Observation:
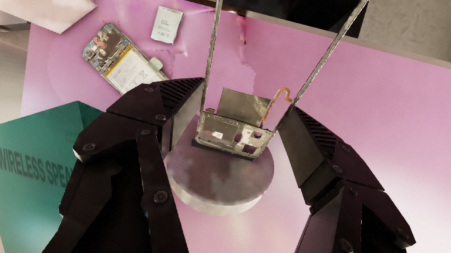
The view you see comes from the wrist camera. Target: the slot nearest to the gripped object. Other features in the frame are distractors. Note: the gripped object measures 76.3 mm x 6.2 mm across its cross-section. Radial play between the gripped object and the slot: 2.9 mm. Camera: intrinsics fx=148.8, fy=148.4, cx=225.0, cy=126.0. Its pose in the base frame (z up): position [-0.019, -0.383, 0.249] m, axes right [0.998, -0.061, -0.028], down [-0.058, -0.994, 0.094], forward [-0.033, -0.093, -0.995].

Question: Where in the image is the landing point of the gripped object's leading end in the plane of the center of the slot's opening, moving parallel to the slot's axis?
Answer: x=225, y=151
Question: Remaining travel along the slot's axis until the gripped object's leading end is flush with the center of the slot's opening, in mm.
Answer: 2.7 mm
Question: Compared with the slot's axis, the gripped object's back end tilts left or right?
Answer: Right
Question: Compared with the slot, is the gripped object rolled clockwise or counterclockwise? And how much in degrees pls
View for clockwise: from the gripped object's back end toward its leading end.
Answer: 0.7° counterclockwise
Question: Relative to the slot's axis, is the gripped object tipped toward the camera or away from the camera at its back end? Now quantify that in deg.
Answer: 4.7° toward
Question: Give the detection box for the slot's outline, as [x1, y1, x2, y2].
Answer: [188, 138, 255, 162]
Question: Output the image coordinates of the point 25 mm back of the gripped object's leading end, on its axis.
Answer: x=231, y=136
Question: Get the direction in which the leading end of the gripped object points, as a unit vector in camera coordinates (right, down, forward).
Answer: [-0.24, 0.70, 0.68]
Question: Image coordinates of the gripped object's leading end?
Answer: x=226, y=149
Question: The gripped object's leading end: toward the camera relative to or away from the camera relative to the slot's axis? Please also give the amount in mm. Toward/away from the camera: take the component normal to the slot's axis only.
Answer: 0.4 mm toward
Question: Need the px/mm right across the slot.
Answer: 0.8
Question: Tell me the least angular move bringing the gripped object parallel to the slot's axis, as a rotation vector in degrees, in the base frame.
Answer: [-5, 0, 3]
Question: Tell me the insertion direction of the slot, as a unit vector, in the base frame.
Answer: [-0.26, -0.81, -0.53]
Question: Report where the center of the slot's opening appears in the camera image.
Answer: x=222, y=150
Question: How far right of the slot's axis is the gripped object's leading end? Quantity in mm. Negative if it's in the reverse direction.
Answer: 3.9
